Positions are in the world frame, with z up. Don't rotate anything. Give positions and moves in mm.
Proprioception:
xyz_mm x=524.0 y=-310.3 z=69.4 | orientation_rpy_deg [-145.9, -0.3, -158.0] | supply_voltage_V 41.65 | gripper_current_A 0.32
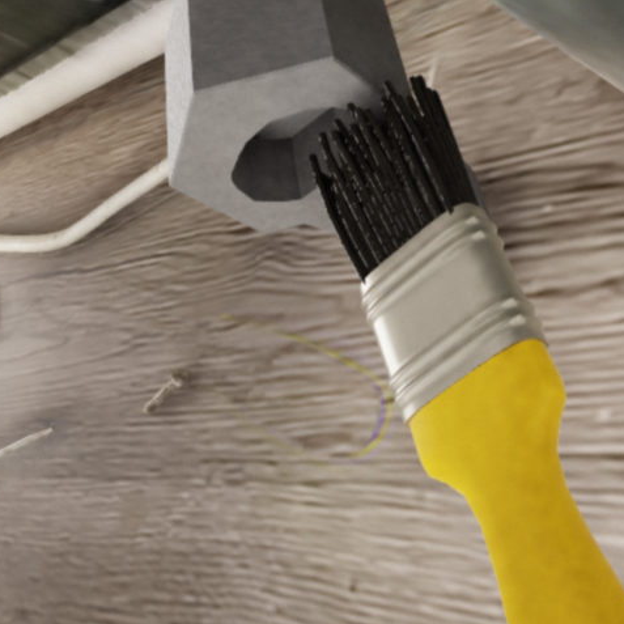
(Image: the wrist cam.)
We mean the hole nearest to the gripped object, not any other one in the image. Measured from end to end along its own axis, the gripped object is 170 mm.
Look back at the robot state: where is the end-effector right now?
x=524.0 y=-310.3 z=69.4
